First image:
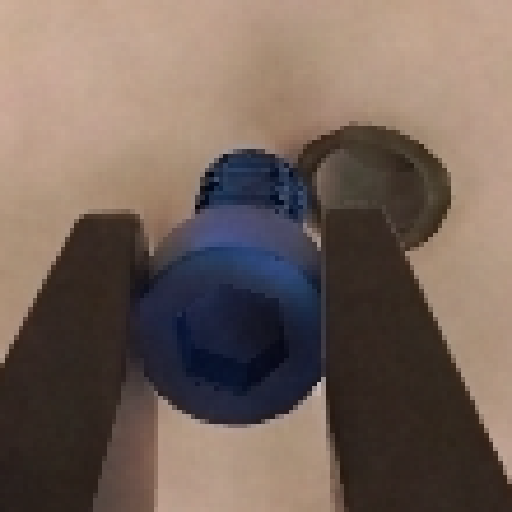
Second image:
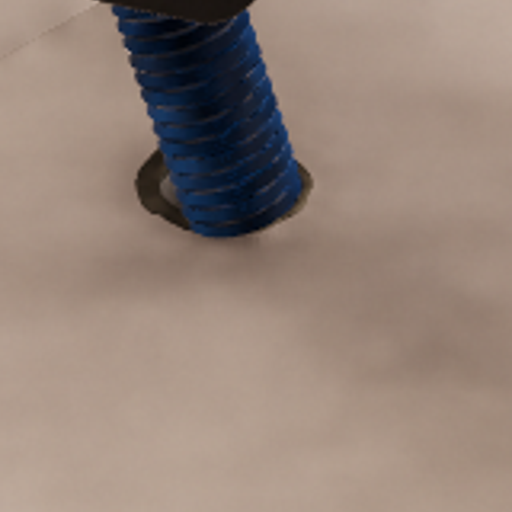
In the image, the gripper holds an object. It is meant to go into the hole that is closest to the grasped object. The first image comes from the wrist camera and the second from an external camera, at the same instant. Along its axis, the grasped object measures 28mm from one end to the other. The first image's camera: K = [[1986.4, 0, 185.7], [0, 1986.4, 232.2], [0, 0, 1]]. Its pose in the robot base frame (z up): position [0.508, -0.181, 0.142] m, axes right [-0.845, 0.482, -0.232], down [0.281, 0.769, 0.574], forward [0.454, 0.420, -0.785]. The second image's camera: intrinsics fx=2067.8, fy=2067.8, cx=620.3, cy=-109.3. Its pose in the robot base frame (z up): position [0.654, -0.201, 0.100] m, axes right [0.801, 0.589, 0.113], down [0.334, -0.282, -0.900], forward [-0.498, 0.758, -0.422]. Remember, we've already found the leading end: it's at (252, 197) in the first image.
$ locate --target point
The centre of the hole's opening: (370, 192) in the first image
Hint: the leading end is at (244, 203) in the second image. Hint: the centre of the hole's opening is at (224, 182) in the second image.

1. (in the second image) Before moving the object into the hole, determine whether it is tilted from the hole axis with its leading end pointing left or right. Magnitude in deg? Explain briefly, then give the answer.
Leading end at (244, 203)
10 mm back along its center line: (201, 75)
If it were straight, that would be at (250, 74)
The difference has a component of 49.3 px left
At about 15.62 px/mm, that's 49.3 / 15.62 = 3.2 mm
Its tail end leans asin(3.2 / 10) = 19° that way, so its leading end points right
Answer: Right, 19°

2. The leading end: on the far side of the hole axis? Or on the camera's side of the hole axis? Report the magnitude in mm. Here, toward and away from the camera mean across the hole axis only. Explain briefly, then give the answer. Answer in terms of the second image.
The second image: leading end at (244, 203), hole at (224, 182)
The first image: leading end at (252, 197), hole at (370, 192)
Let g be the gap along the axis, d the offset away from the second image's camera, and s the offset to the right in the second image
s ≈ 1.5 mm
In the second image it looks -1.3 mm out along the axis: 0.83 g + 0.55 d = -1.3
In the first image it looks -8.6 mm across the axis (right is positive): 0.99 d - 0.1 s = -8.6
Solving: g = 4.1 mm, d = -8.5 mm
Answer: Camera's side, 8.5 mm

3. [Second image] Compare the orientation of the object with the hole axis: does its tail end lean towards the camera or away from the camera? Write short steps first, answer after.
If it were straight, the object would be seen about 56° from end-on
It's seen about 61° from end-on
Its tail end leans 61 - 56 = 5° away from the camera, so its leading end points towards the camera
Answer: Away
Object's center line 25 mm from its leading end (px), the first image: (236, 318)
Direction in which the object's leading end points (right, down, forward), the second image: [0.21, 0.89, 0.40]
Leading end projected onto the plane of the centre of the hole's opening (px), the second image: (242, 252)
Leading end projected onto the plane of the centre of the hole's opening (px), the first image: (263, 168)

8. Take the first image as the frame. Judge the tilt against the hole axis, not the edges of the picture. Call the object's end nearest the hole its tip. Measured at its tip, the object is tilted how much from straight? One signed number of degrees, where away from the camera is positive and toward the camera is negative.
+18°
